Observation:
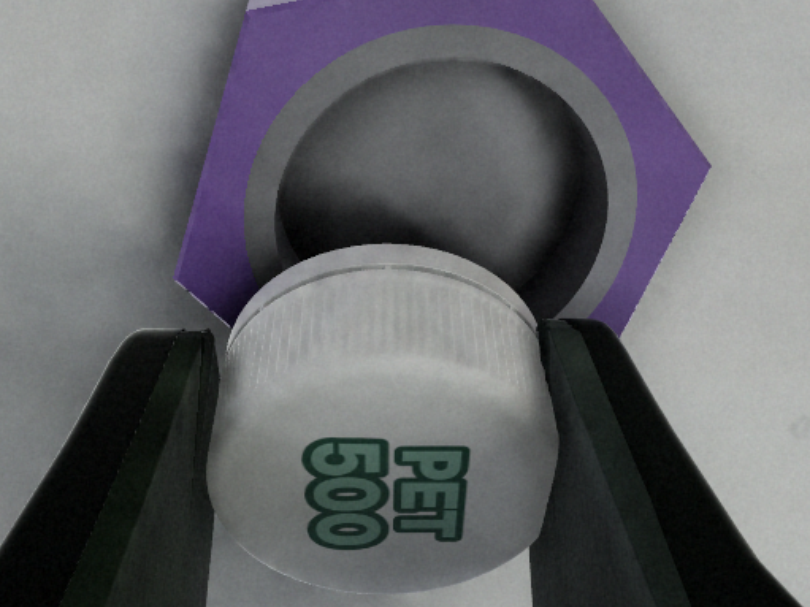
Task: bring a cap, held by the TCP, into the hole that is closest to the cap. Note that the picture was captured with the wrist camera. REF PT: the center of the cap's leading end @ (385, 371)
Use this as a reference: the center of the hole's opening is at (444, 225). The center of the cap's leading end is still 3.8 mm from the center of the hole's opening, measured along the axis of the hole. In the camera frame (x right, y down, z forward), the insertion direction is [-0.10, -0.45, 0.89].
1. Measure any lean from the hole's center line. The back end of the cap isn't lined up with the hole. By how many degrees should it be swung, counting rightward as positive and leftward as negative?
+6°
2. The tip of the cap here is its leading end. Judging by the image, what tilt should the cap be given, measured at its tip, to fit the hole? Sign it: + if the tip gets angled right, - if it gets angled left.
-6°
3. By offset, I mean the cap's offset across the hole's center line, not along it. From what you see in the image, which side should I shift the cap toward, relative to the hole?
The right
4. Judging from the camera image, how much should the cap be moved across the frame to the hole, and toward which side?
9 mm toward the right
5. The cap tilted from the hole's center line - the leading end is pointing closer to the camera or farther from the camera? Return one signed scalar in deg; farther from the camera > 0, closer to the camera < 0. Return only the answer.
-8
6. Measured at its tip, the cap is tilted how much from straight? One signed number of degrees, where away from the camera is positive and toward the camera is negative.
-8°
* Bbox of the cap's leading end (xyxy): [226, 243, 544, 475]
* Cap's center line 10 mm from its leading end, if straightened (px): (396, 438)
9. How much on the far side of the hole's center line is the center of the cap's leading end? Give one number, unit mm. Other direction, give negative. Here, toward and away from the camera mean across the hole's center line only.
12
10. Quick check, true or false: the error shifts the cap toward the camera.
False
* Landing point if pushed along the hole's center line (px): (382, 350)
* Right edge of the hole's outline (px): (607, 185)
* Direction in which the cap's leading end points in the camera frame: [-0.02, -0.59, 0.81]
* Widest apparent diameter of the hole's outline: 337 px
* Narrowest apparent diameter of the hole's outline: 301 px
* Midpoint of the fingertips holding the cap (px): (384, 453)
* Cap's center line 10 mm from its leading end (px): (387, 453)
